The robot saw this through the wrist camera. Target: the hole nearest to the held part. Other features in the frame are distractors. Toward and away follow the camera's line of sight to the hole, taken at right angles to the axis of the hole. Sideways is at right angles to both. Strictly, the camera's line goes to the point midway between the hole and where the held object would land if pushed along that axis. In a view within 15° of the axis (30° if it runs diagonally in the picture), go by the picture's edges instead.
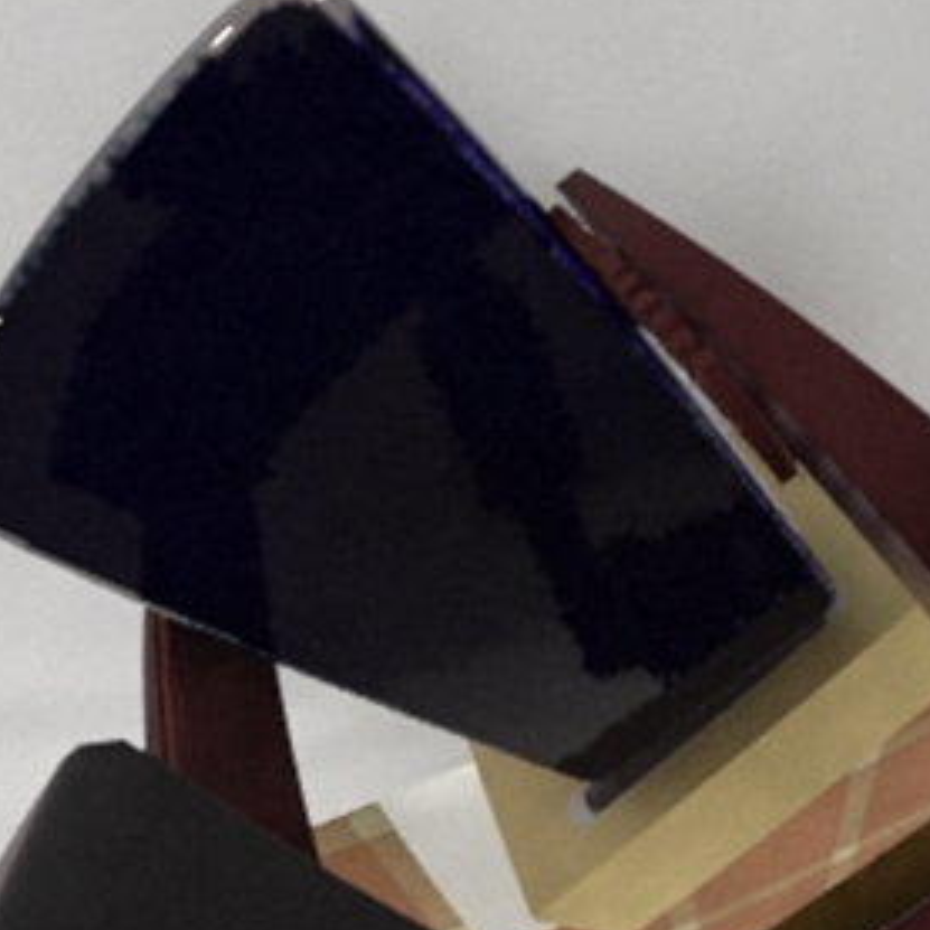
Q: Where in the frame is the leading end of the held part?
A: [712, 689]
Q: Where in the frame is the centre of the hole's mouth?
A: [699, 711]
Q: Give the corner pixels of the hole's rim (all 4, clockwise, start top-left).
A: [579, 792], [813, 594], [833, 619], [592, 819]
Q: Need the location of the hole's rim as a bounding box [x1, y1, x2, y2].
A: [579, 594, 833, 819]
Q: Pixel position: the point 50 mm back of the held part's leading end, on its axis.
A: [596, 609]
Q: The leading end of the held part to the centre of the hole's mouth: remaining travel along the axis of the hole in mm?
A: 2.9 mm
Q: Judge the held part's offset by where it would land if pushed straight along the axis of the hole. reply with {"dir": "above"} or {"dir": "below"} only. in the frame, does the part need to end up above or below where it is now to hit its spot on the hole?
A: {"dir": "below"}
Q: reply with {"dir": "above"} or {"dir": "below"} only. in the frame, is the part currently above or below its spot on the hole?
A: {"dir": "above"}
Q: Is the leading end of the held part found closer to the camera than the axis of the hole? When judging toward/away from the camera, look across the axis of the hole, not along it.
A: yes
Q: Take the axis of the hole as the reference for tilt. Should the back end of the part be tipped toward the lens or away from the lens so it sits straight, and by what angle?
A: Away from the lens, 6°
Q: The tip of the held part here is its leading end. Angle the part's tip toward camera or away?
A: toward
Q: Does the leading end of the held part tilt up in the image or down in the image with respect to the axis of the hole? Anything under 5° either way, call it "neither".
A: neither
